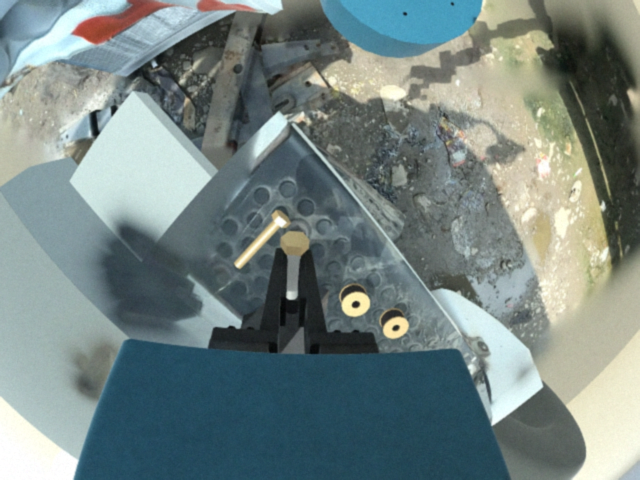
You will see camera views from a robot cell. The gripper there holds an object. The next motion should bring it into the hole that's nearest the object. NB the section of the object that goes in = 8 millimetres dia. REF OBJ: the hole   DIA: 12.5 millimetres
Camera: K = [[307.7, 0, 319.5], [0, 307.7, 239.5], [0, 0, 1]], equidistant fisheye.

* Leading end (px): (291, 295)
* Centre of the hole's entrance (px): (292, 306)
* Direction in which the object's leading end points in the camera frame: [-0.10, 0.79, 0.60]
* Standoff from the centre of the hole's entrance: 0.013 m
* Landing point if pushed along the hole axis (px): (291, 308)
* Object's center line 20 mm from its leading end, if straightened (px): (292, 273)
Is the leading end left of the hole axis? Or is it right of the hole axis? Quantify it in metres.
0.001 m left
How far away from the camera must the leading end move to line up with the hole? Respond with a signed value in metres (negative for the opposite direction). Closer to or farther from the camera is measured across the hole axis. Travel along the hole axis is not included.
0.002
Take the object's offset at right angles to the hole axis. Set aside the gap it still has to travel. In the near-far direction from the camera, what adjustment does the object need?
Move it farther from the camera.
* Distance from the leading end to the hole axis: 0.002 m
